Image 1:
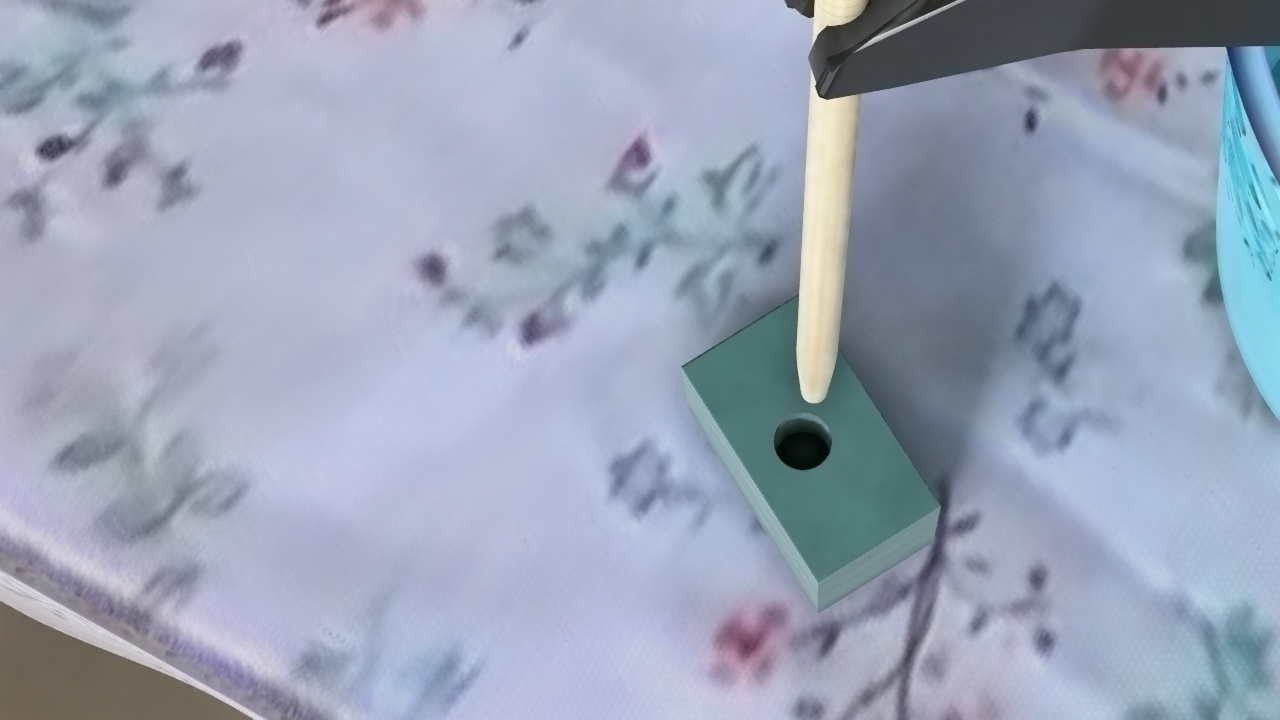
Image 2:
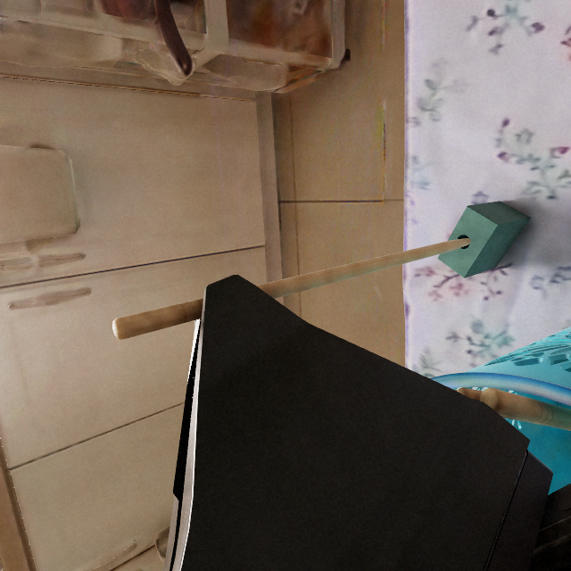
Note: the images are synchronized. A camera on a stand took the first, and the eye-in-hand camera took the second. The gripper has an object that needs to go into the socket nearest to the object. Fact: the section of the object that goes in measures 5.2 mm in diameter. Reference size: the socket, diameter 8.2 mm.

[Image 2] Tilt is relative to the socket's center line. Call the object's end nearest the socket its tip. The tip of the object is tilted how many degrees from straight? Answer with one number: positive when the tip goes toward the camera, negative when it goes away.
-4°
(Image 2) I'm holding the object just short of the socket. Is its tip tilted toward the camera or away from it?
Away from the camera.
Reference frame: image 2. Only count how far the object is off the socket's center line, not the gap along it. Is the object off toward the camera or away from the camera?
toward the camera
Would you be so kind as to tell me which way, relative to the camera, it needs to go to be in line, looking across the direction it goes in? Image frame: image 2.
Away from the camera
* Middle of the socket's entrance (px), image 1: (802, 441)
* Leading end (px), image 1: (813, 392)
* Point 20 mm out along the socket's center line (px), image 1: (802, 418)
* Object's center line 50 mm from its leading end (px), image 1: (820, 298)
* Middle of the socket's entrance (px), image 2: (463, 241)
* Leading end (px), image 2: (468, 241)
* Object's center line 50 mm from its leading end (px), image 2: (419, 253)
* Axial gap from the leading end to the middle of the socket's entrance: 5.8 mm
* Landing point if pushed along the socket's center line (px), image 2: (473, 239)
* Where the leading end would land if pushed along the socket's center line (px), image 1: (813, 399)
